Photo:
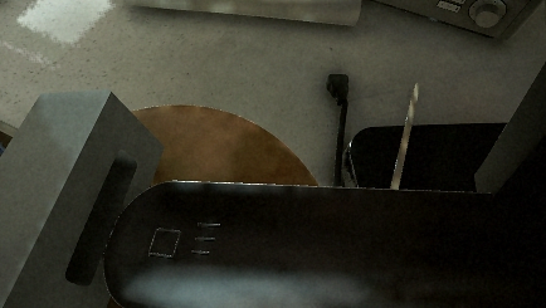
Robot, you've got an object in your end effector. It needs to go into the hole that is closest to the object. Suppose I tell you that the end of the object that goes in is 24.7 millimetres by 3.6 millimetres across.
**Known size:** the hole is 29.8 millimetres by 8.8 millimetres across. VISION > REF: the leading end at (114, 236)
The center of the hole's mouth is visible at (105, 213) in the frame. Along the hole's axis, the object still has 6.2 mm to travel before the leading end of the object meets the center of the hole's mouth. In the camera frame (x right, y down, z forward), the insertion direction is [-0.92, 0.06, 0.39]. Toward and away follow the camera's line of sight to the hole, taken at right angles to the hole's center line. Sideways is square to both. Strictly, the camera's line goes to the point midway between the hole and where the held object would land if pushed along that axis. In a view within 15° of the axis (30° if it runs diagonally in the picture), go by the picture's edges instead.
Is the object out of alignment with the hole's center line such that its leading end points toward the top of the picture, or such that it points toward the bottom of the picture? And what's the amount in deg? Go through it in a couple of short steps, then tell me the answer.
Leading end at (114, 236)
50 mm back along its center line: (351, 260)
If it were straight, that would be at (359, 269)
The difference has a component of 9.0 px toward the top of the picture
At about 7.1 px/mm, that's 9.0 / 7.1 = 1.3 mm
Its back end leans asin(1.3 / 50) = 1° that way, so its leading end points toward the bottom of the picture
Answer: down, 1°
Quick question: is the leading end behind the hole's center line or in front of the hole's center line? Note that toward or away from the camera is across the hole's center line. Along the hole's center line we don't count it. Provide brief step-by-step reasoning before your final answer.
Leading end at (114, 236), hole at (105, 213)
Gap along the axis ≈ 6.2 mm
Pushed straight in, it lands at (92, 233)
Its miss has a component of 7.9 px toward the viewer
Scale that way ≈ 3.12 px/mm
Offset = 7.9 / 3.12 = 2.5 mm
Answer: in front
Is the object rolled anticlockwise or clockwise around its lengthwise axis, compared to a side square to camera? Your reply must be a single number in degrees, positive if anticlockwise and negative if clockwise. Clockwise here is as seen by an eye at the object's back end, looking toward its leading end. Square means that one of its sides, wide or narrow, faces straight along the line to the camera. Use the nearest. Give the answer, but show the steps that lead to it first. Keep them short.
Across its leading end, its midline runs from (102, 267) to (125, 209)
Square to the camera, that would run from (108, 268) to (120, 207)
So it's rolled about 14° clockwise
Answer: -14
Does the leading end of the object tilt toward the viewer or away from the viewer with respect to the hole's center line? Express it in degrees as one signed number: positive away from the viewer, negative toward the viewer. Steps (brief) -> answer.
If it were straight, the object would be seen about 50° from end-on
It's seen about 43° from end-on
Its back end leans 50 - 43 = 7° toward the viewer, so its leading end points away from the viewer
Answer: 7
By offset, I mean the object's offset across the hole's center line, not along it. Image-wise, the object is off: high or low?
Low
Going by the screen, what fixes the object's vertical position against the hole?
Bring it higher
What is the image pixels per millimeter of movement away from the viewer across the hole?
3.0
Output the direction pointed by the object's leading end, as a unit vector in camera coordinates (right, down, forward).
[-0.87, 0.13, 0.48]
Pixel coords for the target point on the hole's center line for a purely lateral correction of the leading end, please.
(126, 215)
